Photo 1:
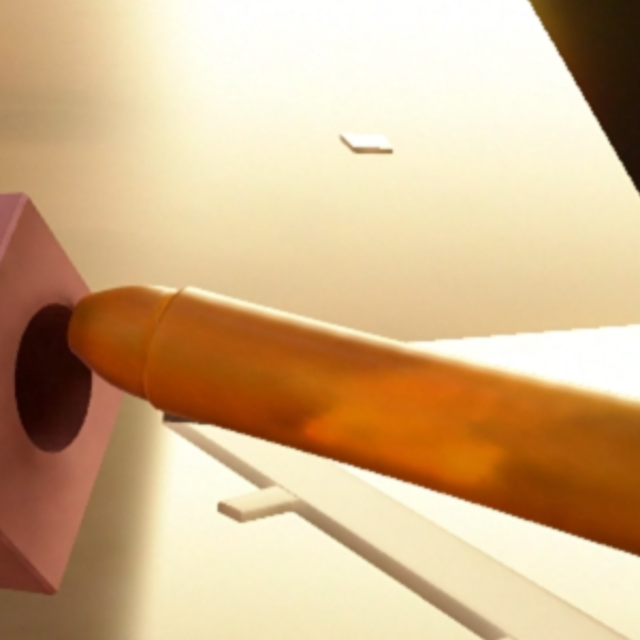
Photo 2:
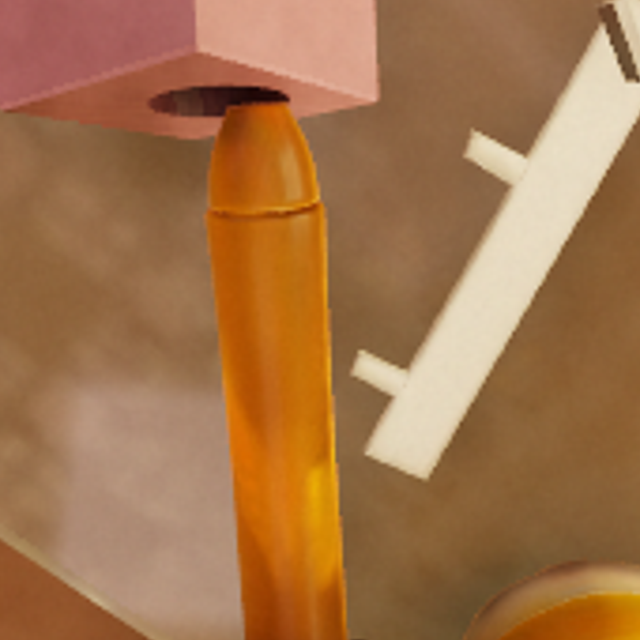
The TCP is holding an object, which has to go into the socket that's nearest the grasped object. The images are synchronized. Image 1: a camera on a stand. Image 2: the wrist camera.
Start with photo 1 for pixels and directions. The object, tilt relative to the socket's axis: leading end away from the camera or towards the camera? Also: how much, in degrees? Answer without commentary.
towards, 5°

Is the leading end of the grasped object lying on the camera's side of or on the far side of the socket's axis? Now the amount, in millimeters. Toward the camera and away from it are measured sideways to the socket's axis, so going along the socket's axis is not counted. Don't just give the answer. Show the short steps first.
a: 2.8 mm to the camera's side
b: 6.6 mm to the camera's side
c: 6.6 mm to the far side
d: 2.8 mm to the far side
Photo 1: leading end at [80, 322], socket at [55, 378]
Photo 2: leading end at [257, 104], socket at [219, 103]
Let g be the gap along the axis, d the offset away from photo 1's camera, and s the offset downward in photo 1
s ≈ -6.2 mm
In photo 1 it looks 2.7 mm out along the axis: 0.85 g + 0.52 d + 0.01 s = 2.7
In photo 2 it looks 4.1 mm across the axis (right is positive): 0.97 d - 0.23 s = 4.1
Solving: g = 1.6 mm, d = 2.8 mm
=> d

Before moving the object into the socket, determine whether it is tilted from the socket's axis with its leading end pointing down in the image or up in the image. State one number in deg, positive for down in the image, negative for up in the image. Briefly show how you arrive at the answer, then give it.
Leading end at [80, 322]
50 mm back along its center line: [546, 451]
If it were straight, that would be at [555, 325]
The difference has a component of 127.0 px down in the image
At about 10.82 px/mm, that's 127.0 / 10.82 = 11.7 mm
Its back end leans asin(11.7 / 50) = 14° that way, so its leading end points up in the image
=> -14

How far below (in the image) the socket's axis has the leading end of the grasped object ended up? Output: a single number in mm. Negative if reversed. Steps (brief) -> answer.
Leading end at [80, 322], socket at [55, 378]
Gap along the axis ≈ 1.5 mm
Pushed straight in, it lands at [69, 322]
Its miss has a component of 55.5 px up in the image
Scale that way ≈ 8.97 px/mm
Offset = 55.5 / 8.97 = 6.2 mm
=> -6.2
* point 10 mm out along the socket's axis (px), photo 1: [135, 380]
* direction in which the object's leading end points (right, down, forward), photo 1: [-0.85, -0.23, 0.47]
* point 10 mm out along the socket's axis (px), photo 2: [224, 189]
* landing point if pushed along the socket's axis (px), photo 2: [256, 90]

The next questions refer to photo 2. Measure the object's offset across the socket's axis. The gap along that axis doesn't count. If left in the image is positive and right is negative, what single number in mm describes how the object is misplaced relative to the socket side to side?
-4.2 mm

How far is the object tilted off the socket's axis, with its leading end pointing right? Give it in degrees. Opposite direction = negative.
-1
